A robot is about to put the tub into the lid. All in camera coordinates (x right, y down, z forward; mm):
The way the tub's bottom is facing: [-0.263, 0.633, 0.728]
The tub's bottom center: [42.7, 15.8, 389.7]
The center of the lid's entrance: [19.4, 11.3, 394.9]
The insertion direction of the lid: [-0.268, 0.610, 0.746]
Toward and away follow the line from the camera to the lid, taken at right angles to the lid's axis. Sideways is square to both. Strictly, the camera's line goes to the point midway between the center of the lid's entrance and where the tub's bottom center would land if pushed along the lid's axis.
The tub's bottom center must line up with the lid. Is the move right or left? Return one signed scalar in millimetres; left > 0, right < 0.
23

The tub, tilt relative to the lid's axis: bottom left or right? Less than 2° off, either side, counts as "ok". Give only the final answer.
ok

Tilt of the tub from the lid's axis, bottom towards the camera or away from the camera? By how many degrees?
1.4° towards
